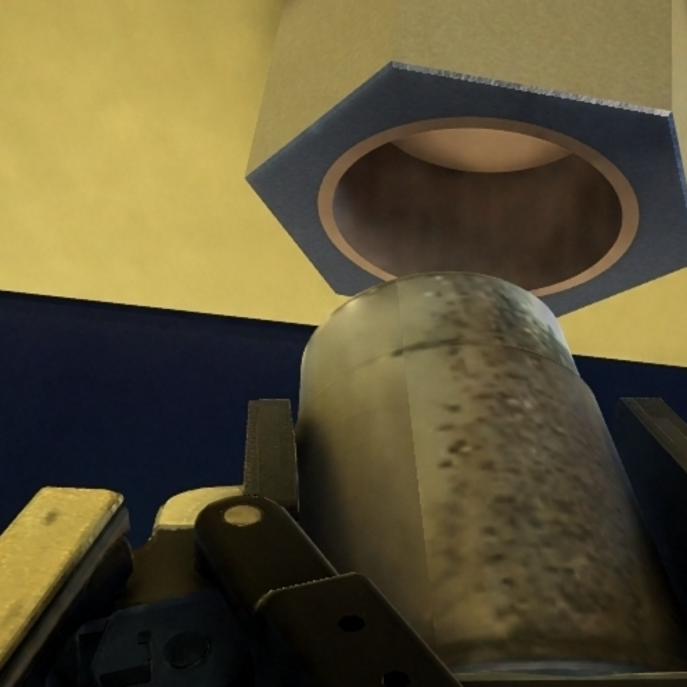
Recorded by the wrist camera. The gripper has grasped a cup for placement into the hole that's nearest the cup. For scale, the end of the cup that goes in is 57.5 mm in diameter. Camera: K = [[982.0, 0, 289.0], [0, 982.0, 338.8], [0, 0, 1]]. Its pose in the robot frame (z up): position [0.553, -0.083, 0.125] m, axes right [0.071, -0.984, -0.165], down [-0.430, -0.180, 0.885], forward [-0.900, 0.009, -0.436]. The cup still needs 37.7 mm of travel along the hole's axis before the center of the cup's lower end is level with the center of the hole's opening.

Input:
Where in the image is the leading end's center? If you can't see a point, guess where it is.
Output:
(429, 356)

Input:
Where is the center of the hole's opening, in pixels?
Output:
(472, 221)

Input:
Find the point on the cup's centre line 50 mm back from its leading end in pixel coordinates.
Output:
(466, 609)

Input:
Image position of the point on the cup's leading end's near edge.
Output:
(431, 267)

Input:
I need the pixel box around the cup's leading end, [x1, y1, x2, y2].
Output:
[303, 266, 558, 429]

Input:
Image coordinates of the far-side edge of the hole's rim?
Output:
(463, 293)

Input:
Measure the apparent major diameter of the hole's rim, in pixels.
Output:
290 px

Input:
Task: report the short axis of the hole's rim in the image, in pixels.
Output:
165 px

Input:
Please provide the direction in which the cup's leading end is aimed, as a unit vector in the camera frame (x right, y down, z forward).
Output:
[-0.02, -0.77, 0.64]

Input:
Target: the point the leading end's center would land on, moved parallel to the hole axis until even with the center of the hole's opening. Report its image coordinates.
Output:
(448, 191)

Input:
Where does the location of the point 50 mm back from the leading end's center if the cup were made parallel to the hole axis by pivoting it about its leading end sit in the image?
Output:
(398, 626)

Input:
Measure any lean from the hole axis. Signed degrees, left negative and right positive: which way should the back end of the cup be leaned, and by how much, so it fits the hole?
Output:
-12°

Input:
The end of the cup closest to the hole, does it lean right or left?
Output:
It leans left.

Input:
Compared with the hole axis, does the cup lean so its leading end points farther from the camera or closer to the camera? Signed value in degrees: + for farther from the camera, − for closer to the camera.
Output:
+12

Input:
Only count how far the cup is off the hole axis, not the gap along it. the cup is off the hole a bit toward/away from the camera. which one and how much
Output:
toward, 10.2 mm

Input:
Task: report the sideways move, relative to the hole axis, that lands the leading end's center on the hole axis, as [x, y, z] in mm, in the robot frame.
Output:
[-9.2, -7.2, 0.0]

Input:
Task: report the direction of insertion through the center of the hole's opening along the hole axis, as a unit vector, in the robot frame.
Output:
[0.00, 0.00, -1.00]

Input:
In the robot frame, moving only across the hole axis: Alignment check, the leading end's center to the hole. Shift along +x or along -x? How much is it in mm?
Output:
-x, 9.2 mm

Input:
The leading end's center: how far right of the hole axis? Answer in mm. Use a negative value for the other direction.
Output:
-5.5

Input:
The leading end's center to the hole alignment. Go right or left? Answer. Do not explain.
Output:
Right

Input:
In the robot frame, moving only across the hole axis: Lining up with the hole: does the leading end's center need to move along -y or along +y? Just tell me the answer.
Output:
-y

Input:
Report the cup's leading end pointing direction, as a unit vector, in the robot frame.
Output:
[-0.24, 0.17, -0.96]
